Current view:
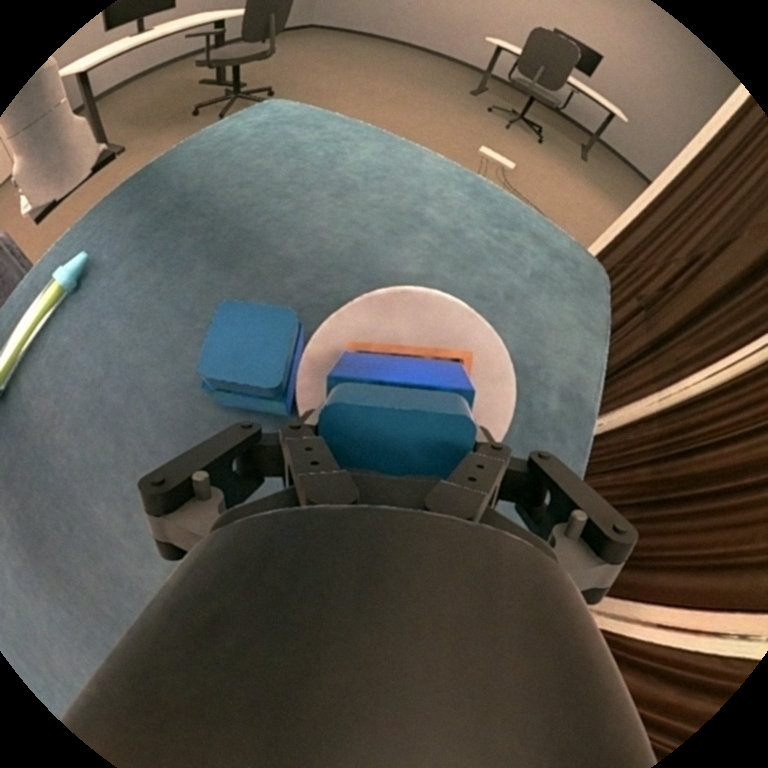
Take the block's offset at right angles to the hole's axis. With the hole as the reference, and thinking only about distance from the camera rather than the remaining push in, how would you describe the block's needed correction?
Further from the camera
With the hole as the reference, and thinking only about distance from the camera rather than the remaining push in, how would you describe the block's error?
Closer to the camera than the target
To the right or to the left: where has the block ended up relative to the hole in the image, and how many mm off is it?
To the left, 4.3 mm
